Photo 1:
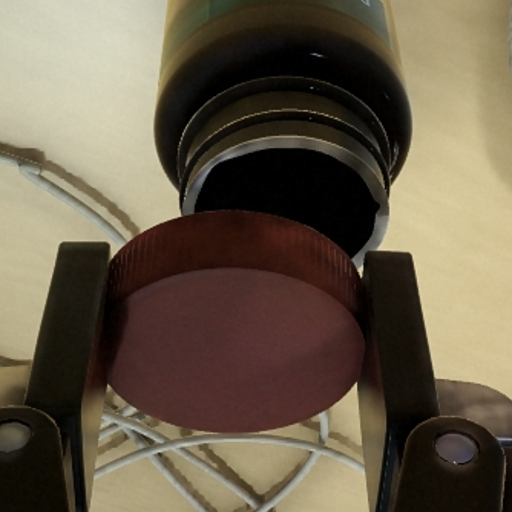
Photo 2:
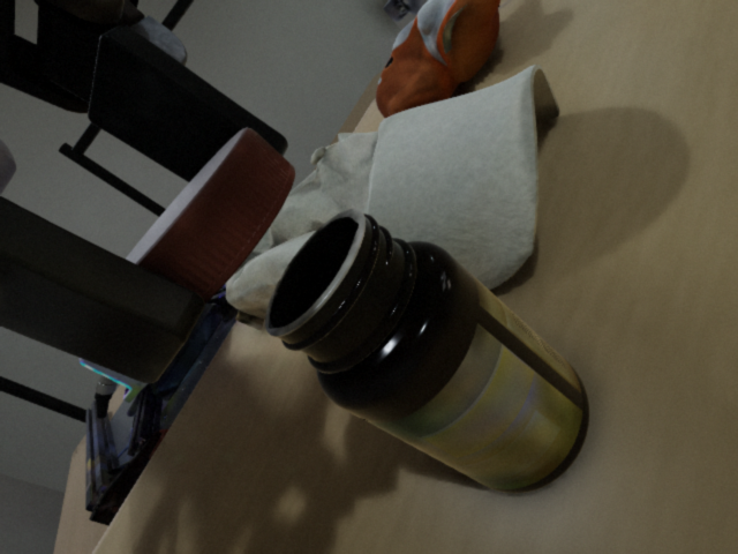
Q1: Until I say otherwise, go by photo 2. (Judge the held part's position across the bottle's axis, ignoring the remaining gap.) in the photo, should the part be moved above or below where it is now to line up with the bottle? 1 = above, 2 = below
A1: 1
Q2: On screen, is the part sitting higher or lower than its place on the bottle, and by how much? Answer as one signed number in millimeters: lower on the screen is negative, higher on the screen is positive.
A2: -6.5 mm
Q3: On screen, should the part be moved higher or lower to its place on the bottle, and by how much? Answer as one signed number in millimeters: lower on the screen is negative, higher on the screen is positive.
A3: +6.5 mm
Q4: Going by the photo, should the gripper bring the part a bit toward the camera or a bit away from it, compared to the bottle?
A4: A bit away from the camera, 5.8 mm.
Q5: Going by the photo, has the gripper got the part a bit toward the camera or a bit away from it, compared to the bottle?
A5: A bit toward the camera, 5.8 mm.
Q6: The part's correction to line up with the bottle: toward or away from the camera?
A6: Away
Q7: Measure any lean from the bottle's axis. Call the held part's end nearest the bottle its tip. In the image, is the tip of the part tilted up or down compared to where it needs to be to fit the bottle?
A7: down
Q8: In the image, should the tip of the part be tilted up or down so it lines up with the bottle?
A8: up
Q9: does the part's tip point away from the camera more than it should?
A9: yes
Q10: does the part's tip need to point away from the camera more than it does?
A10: no
